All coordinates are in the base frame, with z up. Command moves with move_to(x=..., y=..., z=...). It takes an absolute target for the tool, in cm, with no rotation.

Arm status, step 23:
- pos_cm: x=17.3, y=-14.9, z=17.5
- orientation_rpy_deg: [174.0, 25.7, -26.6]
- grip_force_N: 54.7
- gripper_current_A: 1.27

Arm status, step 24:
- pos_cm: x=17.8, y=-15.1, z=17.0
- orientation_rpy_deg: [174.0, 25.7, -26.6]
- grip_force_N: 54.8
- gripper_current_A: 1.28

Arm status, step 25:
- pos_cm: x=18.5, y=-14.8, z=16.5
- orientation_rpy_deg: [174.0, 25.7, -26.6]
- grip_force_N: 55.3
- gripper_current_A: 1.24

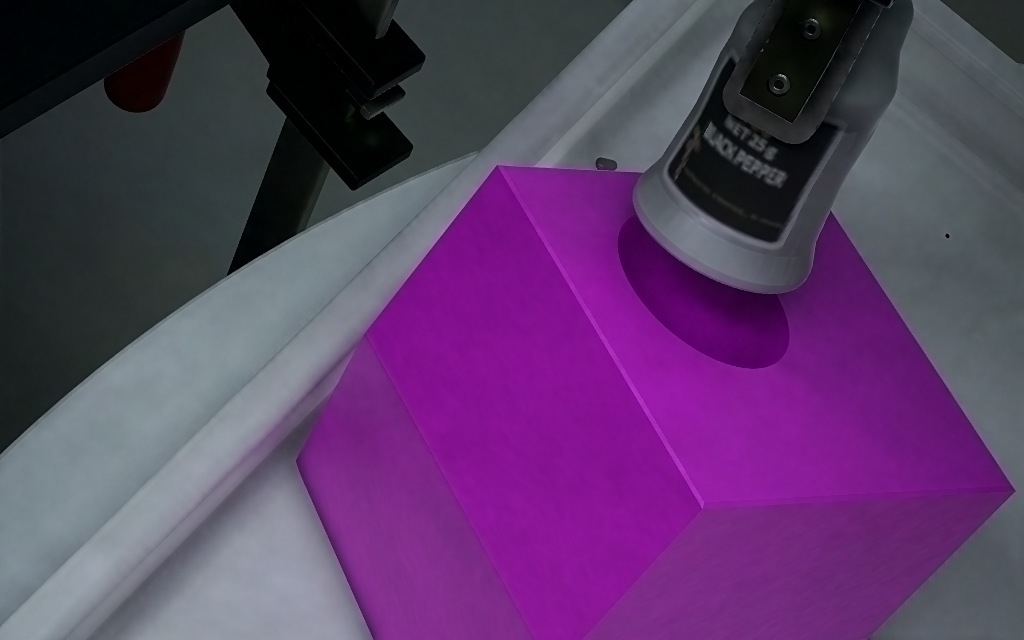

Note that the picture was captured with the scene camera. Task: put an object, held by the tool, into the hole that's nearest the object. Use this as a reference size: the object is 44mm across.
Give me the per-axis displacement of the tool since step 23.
x=1.2, y=0.1, z=-1.0
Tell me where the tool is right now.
x=18.5, y=-14.8, z=16.5
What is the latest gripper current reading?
1.24 A
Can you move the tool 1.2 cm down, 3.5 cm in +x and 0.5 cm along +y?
move_to(x=22.0, y=-14.3, z=15.3)
